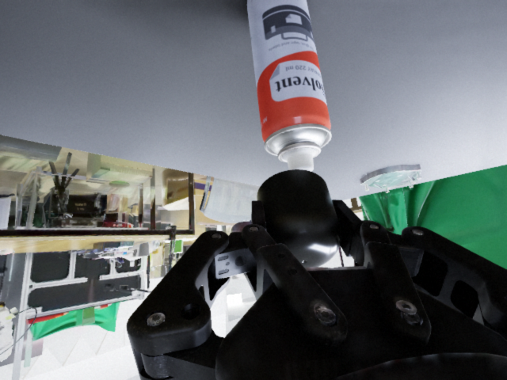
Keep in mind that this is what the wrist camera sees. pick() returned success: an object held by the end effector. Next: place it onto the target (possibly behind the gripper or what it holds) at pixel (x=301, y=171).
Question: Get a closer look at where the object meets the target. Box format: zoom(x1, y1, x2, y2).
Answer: zoom(210, 140, 350, 280)
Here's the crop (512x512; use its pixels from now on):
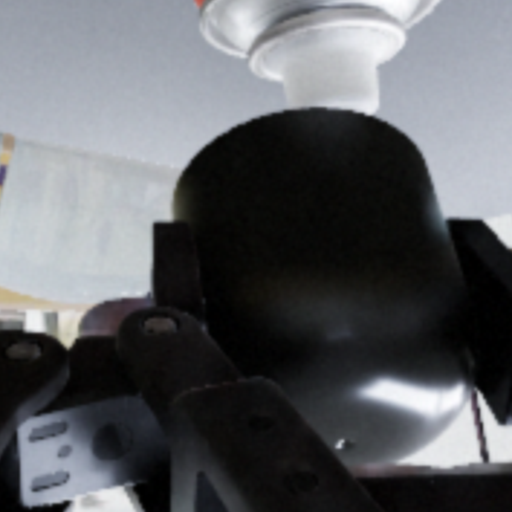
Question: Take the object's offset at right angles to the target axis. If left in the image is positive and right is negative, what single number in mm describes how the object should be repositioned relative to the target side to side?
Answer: -10 mm
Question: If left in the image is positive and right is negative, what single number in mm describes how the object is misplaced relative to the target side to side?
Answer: +10 mm
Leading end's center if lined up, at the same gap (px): (347, 194)
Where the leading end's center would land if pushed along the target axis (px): (288, 126)
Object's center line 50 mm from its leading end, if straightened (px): (335, 460)
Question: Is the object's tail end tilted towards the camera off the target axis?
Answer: Yes
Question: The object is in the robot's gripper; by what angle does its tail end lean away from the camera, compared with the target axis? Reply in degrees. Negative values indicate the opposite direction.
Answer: -30.3
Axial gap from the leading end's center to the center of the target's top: 17 mm
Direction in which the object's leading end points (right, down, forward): [-0.03, -0.71, 0.70]
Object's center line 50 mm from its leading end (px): (341, 427)
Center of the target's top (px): (335, 114)
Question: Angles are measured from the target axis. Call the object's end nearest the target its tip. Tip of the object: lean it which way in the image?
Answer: Right
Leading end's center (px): (299, 204)
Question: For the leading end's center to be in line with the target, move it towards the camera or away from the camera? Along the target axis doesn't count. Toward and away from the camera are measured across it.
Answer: Towards
